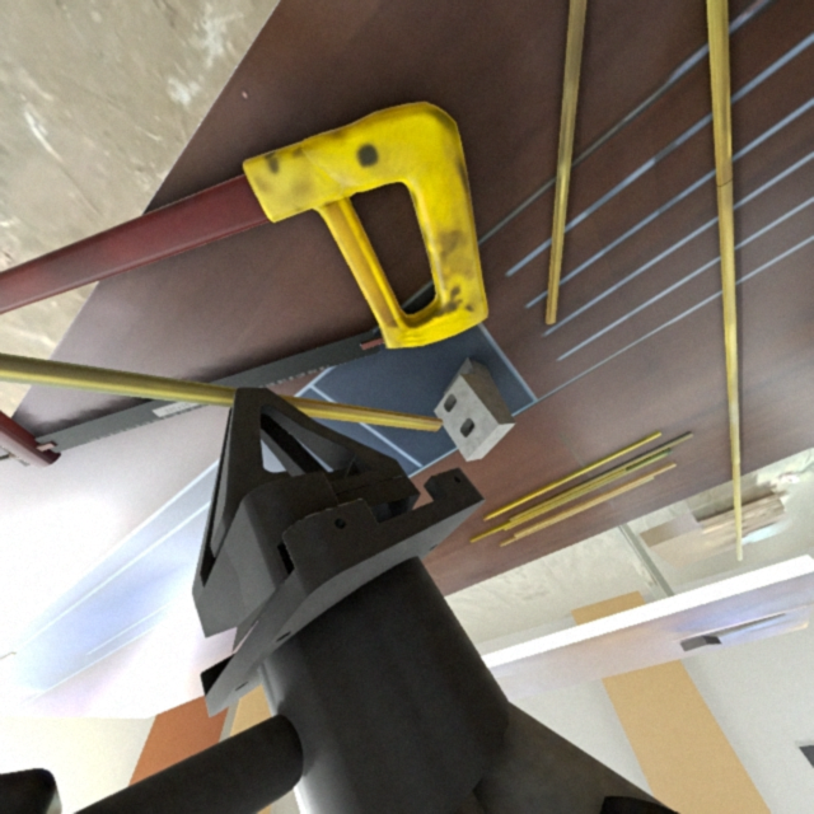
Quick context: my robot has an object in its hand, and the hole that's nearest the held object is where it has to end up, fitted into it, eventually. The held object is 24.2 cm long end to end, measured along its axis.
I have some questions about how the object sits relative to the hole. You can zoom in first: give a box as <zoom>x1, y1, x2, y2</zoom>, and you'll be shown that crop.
<zoom>370, 350, 500, 480</zoom>
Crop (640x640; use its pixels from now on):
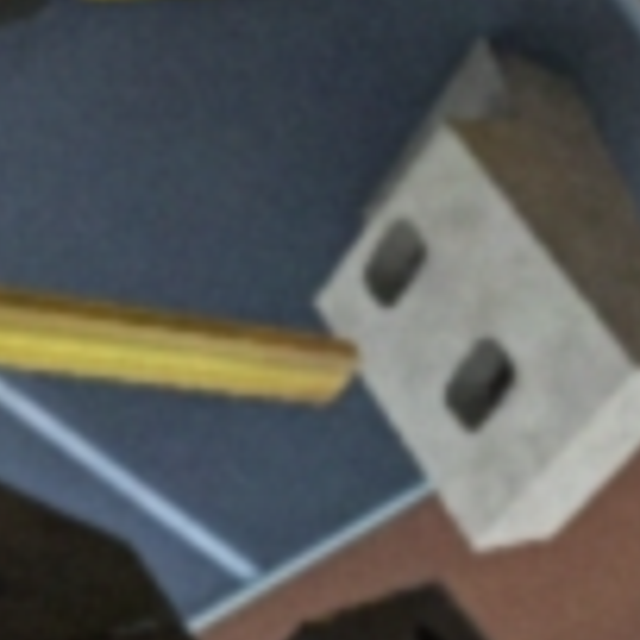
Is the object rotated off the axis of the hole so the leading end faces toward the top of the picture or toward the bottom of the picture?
down
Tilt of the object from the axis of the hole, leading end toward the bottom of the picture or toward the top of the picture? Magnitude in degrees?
down, 9°
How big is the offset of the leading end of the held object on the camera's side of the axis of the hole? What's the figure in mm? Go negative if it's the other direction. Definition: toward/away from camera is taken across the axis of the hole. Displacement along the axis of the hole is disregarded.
3.4
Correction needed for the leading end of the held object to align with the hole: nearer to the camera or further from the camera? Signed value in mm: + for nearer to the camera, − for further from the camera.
-3.4
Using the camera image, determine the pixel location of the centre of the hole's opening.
(479, 384)
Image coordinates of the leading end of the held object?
(338, 372)
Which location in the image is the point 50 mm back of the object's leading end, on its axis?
(45, 333)
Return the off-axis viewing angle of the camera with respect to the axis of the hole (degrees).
42°
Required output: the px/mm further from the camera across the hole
4.8
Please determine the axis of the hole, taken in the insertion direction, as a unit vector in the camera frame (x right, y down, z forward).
[0.79, -0.02, 0.61]
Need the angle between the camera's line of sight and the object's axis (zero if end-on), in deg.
47°
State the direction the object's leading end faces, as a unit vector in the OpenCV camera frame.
[0.79, 0.13, 0.61]
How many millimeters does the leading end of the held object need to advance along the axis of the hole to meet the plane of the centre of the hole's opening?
33.2 mm
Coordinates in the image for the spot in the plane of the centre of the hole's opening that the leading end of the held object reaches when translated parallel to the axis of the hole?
(493, 360)
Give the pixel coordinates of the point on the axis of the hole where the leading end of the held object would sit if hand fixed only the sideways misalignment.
(324, 398)
